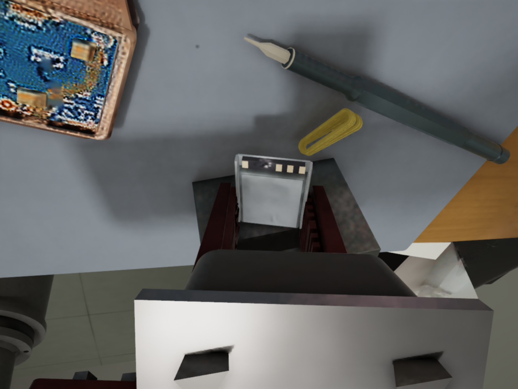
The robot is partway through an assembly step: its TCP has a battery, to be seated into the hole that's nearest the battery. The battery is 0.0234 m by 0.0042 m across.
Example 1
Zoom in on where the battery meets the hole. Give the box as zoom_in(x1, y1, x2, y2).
zoom_in(180, 160, 350, 330)
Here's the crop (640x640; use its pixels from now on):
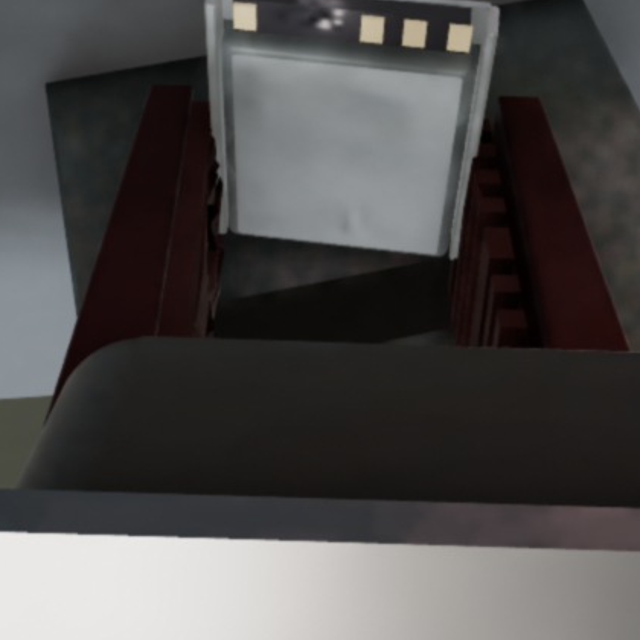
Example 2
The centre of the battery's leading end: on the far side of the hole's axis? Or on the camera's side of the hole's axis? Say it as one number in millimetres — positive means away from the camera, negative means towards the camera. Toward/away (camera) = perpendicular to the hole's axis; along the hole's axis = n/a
3.8
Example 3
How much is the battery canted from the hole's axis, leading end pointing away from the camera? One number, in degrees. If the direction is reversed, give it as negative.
0
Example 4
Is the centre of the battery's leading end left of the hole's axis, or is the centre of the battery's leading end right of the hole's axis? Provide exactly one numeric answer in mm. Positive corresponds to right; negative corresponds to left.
0.0
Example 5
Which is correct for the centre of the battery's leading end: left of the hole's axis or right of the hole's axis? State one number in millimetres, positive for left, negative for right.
0.0
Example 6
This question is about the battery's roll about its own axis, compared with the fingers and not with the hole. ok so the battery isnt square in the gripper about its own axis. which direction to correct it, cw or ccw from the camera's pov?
ccw
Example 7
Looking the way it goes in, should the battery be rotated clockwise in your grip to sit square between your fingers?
No
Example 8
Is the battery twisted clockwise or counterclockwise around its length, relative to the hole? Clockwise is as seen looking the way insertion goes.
clockwise
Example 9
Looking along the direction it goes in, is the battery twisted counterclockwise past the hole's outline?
No.
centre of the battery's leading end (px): (338, 237)
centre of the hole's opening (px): (337, 314)
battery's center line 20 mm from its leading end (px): (346, 98)
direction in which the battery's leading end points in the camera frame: [-0.01, 0.65, 0.76]
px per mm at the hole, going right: 10.1
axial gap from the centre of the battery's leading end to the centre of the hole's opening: 7.5 mm
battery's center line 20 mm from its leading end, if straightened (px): (339, 98)
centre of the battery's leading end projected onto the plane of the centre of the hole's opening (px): (338, 282)
